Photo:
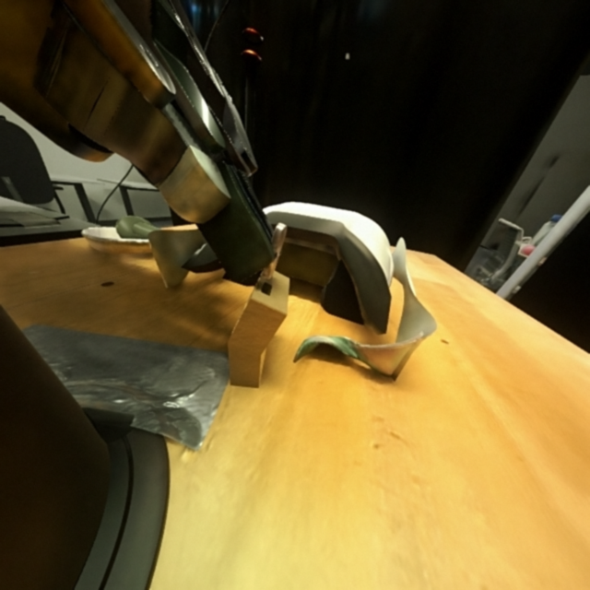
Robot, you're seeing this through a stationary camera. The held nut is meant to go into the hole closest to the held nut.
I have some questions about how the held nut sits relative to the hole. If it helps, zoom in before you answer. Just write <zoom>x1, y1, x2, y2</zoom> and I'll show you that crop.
<zoom>200, 200, 330, 330</zoom>
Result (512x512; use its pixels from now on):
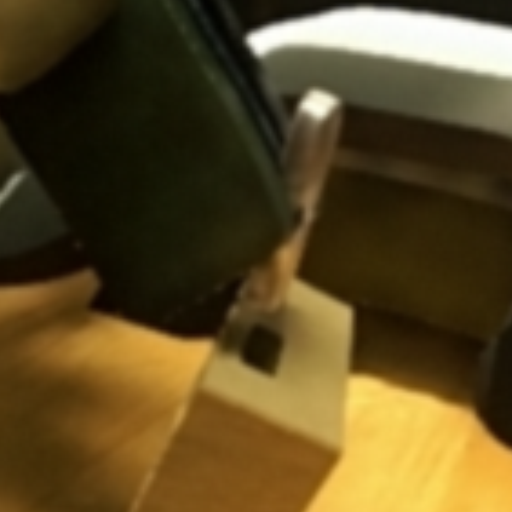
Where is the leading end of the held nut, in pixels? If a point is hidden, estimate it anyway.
[264, 304]
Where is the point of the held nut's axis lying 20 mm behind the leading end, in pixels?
[314, 134]
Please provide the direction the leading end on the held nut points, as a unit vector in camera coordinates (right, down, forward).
[-0.33, 0.85, 0.41]
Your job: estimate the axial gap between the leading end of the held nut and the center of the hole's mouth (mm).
3.5 mm
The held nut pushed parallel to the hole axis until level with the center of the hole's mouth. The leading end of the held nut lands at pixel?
[251, 328]
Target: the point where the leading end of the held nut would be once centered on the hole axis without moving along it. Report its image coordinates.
[277, 324]
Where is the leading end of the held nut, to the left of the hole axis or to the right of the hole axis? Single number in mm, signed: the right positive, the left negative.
-2.4
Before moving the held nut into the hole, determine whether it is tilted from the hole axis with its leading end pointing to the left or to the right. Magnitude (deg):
right, 11°
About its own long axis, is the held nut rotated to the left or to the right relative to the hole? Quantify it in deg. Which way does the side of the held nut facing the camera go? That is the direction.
left, 10°
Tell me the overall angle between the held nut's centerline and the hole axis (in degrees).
11°
